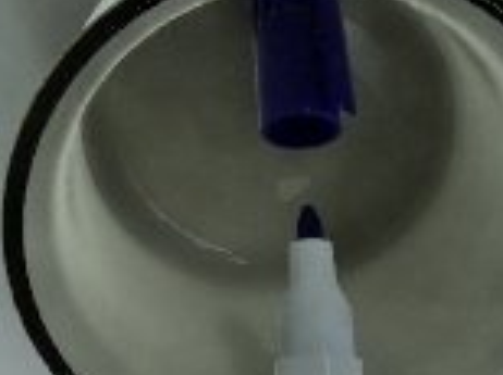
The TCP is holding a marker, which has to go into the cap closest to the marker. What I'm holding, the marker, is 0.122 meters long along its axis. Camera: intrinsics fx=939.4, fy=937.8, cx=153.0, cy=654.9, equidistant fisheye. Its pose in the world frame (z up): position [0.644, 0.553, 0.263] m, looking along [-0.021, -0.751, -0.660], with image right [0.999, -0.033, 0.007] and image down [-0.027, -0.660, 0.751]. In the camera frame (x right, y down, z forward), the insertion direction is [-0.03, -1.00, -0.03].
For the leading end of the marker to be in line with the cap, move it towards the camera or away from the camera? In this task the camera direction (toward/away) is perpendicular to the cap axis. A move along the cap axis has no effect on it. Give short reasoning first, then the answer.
Leading end at (307, 204), cap at (301, 131)
Gap along the axis ≈ 19.7 mm
Pushed straight in, it lands at (299, 111)
Its miss has a component of 20.3 px towards the camera
Scale that way ≈ 2.61 px/mm
Offset = 20.3 / 2.61 = 7.8 mm
So: away
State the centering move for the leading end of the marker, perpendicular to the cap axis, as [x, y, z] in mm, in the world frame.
[1.3, -5.6, -5.3]
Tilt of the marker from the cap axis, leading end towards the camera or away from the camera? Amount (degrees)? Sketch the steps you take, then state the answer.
If it were straight, the marker would be seen about 65° from end-on
It's seen about 71° from end-on
Its rear end leans 71 - 65 = 6° away from the camera, so its leading end points towards the camera
So: towards, 6 degrees
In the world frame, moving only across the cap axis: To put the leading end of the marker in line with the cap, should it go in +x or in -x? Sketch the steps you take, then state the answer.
Move right ≈ 0.0 mm, along [0.99, 0.12, 0.12]
Move away from the camera ≈ 7.8 mm, along [0.17, -0.72, -0.68]
x: 0.0 × 0.99 + 7.8 × 0.17 = 1.3 mm
So: +x
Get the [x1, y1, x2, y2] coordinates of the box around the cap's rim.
[266, 114, 336, 147]
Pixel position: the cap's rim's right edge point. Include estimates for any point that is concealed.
(336, 129)
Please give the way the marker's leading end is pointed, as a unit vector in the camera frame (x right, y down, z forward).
[-0.04, -0.99, -0.15]
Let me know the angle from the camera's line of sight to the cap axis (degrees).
60 degrees
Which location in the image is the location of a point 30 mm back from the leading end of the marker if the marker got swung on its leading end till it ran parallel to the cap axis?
(319, 365)
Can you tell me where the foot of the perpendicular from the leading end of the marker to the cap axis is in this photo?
(309, 222)
